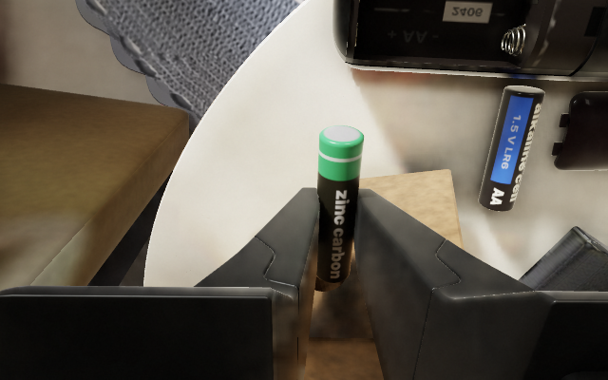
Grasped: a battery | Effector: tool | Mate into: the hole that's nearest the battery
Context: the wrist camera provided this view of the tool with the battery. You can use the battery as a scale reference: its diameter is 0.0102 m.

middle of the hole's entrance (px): (326, 278)
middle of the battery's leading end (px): (331, 273)
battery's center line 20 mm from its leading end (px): (335, 218)
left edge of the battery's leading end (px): (314, 275)
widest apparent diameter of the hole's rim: 38 px
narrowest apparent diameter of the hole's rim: 24 px
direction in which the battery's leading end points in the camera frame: [-0.02, 0.83, 0.55]
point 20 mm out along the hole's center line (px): (311, 221)
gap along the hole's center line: 3 mm
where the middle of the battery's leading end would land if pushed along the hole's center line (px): (333, 281)
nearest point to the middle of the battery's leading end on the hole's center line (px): (324, 270)
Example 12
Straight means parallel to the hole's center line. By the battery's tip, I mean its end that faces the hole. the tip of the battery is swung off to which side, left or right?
left
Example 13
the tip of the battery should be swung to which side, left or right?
right
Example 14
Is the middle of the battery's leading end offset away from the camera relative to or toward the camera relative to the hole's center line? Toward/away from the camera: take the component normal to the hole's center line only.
toward
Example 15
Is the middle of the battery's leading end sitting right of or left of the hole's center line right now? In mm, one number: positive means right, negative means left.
2
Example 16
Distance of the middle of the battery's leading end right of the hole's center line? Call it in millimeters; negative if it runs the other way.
2
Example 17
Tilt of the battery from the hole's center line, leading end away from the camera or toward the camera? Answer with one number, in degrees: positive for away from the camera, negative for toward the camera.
9
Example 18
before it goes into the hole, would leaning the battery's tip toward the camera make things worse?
no
